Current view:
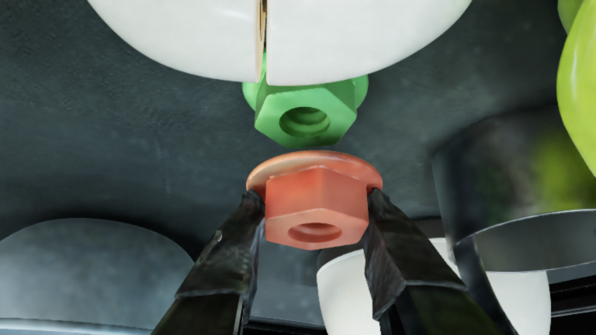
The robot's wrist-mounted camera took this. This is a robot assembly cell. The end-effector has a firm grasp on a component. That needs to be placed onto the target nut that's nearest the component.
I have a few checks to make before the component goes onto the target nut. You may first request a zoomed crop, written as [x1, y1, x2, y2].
[230, 90, 450, 310]
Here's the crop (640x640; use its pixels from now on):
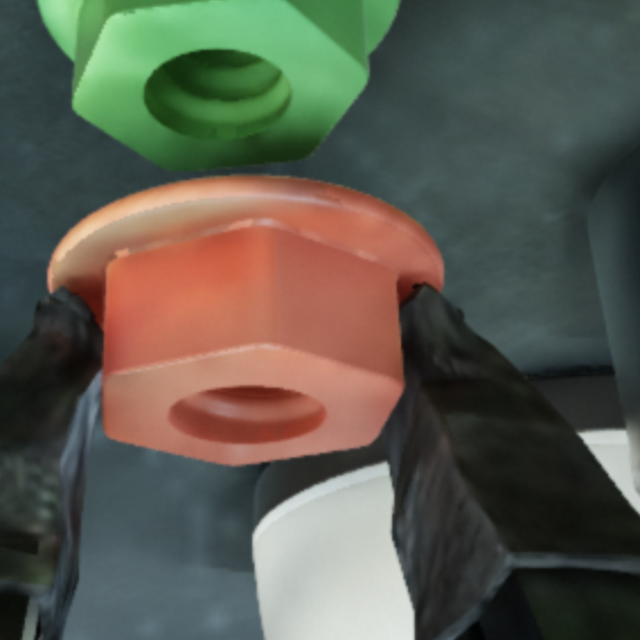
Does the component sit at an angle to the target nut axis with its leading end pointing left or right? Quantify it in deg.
0°
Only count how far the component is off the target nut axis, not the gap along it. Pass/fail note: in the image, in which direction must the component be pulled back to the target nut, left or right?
Left
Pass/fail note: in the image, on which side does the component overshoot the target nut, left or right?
Right
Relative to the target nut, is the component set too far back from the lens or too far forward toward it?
Too far back from the lens, 8 mm.
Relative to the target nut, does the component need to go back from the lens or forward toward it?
Forward toward the lens, 8 mm.
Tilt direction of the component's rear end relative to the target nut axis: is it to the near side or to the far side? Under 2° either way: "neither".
neither
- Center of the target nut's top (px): [217, 98]
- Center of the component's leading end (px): [244, 275]
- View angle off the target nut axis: 53°
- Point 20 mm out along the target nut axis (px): [217, 298]
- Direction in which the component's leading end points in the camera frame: [0.00, -0.86, 0.51]
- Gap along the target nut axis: 14 mm
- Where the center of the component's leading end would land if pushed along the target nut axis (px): [243, 147]
